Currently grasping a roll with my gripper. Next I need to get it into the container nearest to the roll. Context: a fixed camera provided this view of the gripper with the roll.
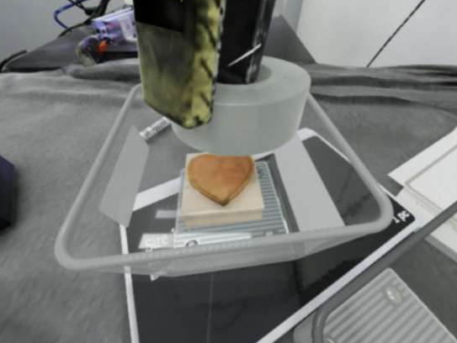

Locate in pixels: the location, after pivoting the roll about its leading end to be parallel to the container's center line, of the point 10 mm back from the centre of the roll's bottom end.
[235, 95]
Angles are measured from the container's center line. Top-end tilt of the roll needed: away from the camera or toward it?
The top end needs tilting 7° toward the camera.
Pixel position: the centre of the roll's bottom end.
[235, 115]
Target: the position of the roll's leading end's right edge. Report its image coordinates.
[295, 115]
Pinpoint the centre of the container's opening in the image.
[223, 127]
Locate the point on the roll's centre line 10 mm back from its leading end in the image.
[235, 94]
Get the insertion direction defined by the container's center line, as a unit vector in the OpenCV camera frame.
[0.01, 0.67, 0.74]
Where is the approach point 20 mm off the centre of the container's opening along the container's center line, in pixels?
[220, 84]
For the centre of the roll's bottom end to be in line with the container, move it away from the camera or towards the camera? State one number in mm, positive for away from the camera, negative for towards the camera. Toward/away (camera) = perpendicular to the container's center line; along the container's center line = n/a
-3.0
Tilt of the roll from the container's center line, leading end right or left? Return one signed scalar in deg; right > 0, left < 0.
-1
